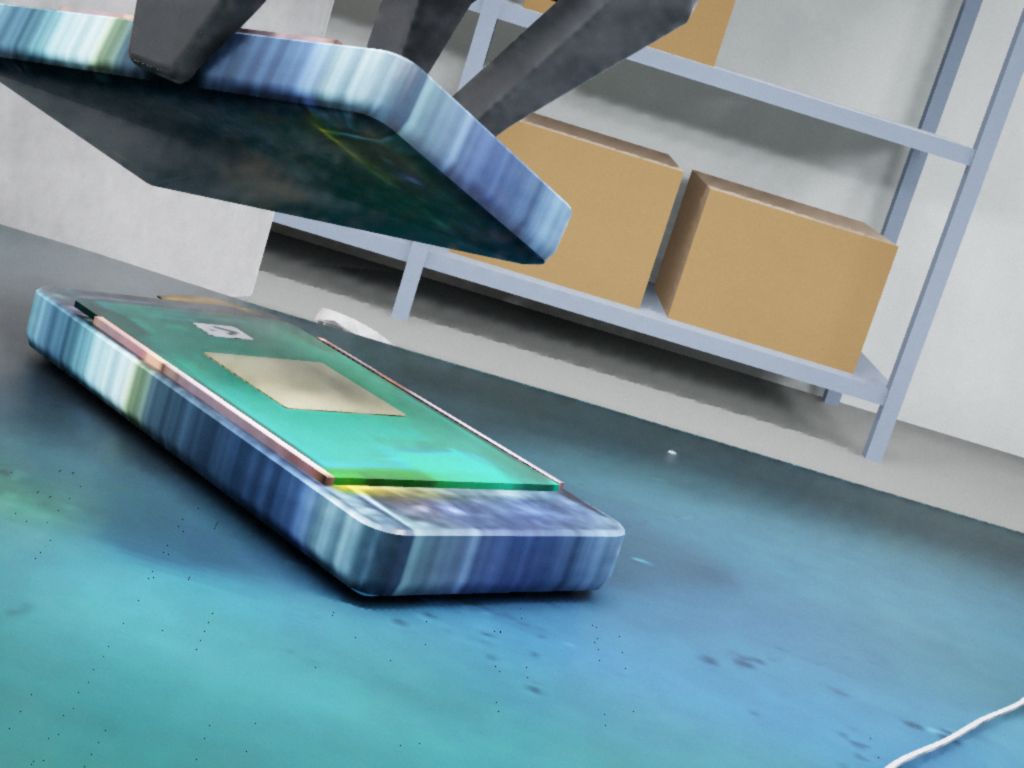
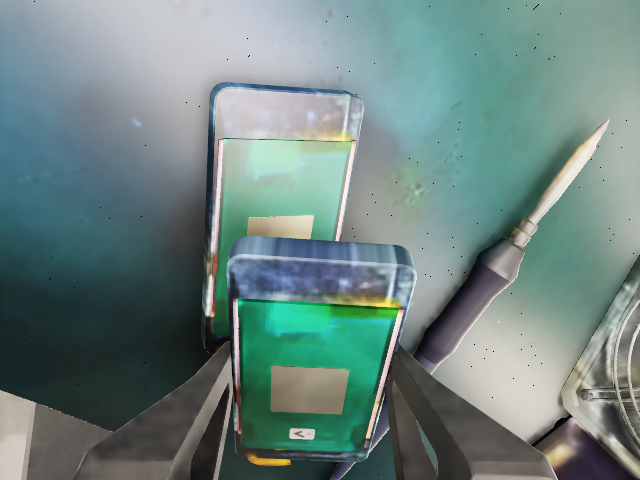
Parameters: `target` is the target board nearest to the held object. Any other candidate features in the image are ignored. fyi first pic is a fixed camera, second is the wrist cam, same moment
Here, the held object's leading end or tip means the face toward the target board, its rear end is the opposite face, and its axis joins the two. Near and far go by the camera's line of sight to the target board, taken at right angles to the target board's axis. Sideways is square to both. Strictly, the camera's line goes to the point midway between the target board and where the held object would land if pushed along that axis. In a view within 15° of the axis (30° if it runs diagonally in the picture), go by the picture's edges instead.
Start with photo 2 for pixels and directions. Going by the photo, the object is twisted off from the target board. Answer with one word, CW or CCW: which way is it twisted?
CCW
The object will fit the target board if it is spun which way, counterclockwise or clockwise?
clockwise
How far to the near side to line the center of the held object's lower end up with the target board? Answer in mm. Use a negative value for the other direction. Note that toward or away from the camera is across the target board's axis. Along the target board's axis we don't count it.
27.5
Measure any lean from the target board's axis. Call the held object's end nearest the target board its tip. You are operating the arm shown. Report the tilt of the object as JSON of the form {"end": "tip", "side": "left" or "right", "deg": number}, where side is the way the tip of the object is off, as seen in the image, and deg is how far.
{"end": "tip", "side": "right", "deg": 24}
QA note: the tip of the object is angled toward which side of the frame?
Right
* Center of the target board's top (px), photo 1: (306, 386)
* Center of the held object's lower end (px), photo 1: (242, 162)
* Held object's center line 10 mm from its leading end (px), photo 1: (264, 114)
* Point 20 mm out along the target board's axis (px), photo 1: (337, 278)
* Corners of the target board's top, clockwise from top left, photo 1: (60, 294), (291, 319), (568, 484), (327, 477)
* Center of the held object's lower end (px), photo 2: (310, 353)
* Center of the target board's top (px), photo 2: (280, 244)
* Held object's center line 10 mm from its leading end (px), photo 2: (310, 375)
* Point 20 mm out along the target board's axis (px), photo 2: (297, 269)
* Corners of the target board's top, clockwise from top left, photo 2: (218, 138), (356, 140), (326, 322), (210, 338)
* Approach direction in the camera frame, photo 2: [-0.38, -0.46, 0.80]
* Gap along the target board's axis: 31.8 mm
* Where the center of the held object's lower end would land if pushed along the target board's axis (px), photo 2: (283, 304)
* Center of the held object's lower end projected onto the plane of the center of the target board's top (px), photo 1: (197, 327)
